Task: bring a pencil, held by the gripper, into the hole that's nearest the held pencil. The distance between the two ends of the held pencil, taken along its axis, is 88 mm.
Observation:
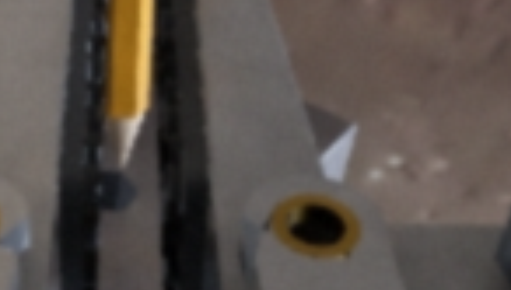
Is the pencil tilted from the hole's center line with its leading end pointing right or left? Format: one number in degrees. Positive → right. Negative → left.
5.2
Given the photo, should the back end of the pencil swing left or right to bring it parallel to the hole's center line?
right
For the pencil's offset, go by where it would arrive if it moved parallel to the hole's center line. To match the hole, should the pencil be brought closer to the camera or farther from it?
Closer
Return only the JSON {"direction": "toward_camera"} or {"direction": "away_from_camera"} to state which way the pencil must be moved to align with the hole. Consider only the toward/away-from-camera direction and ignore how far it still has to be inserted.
{"direction": "toward_camera"}
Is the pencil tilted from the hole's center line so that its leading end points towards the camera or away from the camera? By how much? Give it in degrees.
towards, 1.3°
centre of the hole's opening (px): [103, 189]
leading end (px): [121, 168]
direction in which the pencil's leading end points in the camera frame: [-0.03, 0.87, 0.48]
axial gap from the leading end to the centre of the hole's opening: 2.8 mm
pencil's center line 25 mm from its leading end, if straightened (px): [140, 37]
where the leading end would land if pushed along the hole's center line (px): [119, 181]
